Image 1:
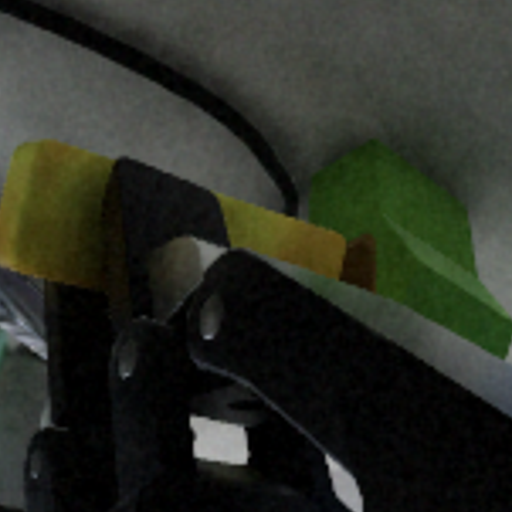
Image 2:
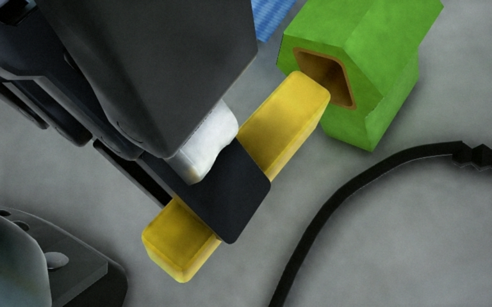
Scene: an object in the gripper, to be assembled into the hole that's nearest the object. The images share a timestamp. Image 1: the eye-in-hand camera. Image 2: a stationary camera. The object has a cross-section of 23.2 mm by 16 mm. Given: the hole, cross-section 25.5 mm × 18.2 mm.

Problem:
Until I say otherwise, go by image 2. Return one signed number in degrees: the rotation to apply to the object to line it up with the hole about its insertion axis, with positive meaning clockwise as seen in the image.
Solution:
-27
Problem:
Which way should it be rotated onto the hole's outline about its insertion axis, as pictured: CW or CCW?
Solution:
CCW
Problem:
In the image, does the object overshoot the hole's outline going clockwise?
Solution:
Yes.
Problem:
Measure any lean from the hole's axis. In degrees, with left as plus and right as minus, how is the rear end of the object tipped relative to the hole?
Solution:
+5°
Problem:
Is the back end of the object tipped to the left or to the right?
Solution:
left
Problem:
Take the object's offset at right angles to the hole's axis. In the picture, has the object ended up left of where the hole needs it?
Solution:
Yes
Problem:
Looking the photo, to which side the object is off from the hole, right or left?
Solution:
Left
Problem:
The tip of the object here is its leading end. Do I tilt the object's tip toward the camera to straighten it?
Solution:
Yes.
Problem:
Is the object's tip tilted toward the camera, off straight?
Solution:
No.
